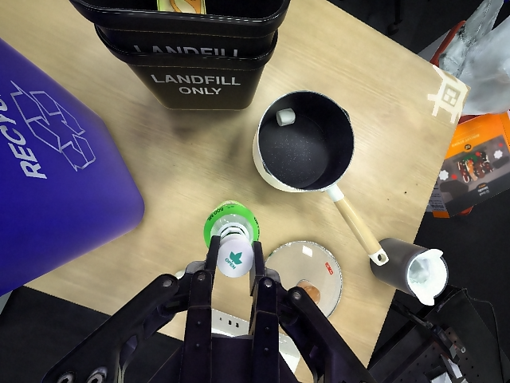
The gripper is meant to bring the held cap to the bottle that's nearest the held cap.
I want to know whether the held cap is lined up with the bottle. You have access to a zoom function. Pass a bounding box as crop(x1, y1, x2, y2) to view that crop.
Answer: crop(180, 210, 280, 310)
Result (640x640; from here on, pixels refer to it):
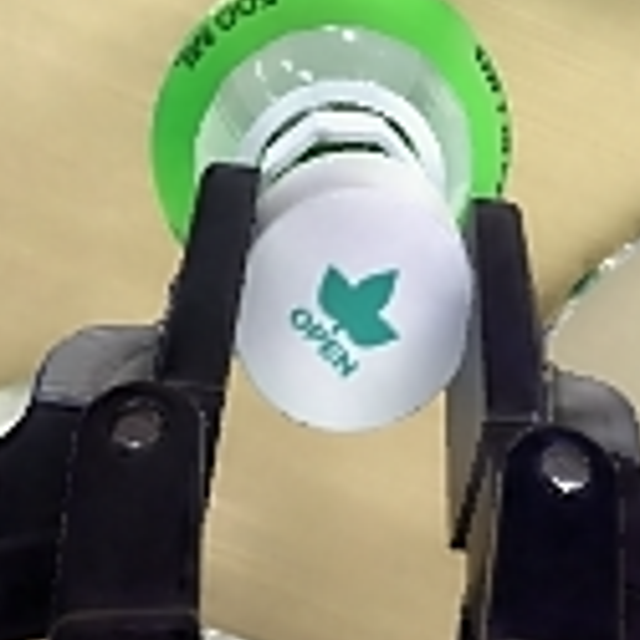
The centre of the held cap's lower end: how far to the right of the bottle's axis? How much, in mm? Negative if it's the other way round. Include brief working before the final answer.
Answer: Leading end at (350, 260), bottle at (342, 215)
Gap along the axis ≈ 2.2 mm
Pushed straight on, it lands at (350, 256)
Its miss has a component of 7.6 px to the right
Scale that way ≈ 7.34 px/mm
Offset = 7.6 / 7.34 = 1.0 mm
Final answer: 1.0
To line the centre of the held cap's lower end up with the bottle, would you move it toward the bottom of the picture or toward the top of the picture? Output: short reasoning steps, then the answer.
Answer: Leading end at (350, 260), bottle at (342, 215)
Gap along the axis ≈ 2.2 mm
Pushed straight on, it lands at (350, 256)
Its miss has a component of 40.8 px toward the bottom of the picture
Scale that way ≈ 7.29 px/mm
Offset = 40.8 / 7.29 = 5.6 mm
Final answer: Up
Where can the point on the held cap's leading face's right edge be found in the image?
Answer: (460, 256)
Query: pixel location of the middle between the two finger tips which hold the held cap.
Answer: (356, 233)
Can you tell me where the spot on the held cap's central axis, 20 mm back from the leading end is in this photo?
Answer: (354, 307)
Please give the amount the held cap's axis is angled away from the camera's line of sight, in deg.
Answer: 16 degrees
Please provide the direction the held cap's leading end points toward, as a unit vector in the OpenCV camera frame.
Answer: [-0.13, 0.02, 0.99]
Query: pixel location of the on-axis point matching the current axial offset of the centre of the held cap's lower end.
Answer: (343, 219)
